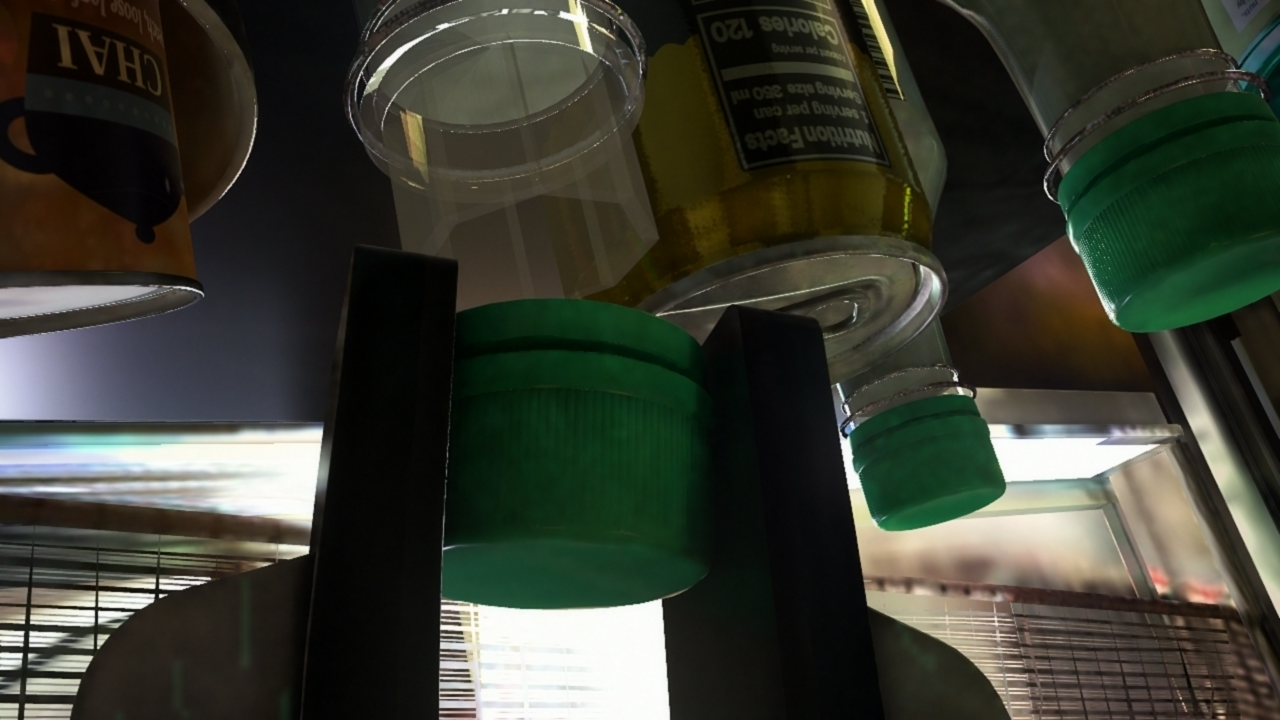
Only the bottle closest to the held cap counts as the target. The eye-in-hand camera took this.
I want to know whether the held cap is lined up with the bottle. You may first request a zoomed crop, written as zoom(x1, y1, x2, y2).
zoom(250, 30, 940, 720)
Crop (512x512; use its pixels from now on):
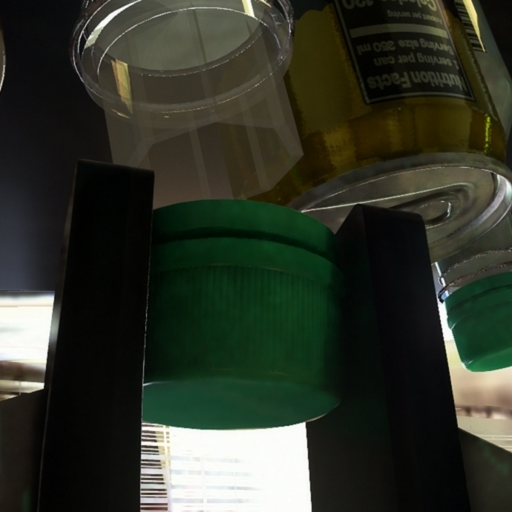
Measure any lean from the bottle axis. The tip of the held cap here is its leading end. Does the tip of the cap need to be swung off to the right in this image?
No.
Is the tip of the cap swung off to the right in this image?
Yes.
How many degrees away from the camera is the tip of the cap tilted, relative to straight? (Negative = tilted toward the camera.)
2°
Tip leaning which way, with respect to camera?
Away from the camera.
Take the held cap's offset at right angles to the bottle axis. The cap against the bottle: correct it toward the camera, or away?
toward the camera
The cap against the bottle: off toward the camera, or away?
away
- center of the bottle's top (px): (212, 167)
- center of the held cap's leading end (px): (229, 249)
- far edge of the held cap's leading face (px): (237, 289)
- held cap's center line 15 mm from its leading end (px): (226, 377)
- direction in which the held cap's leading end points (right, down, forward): [-0.01, -0.91, 0.42]
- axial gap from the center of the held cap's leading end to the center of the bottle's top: 7.8 mm
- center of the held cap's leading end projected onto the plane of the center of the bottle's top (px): (216, 189)
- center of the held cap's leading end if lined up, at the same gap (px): (225, 229)
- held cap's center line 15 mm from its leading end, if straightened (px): (256, 375)
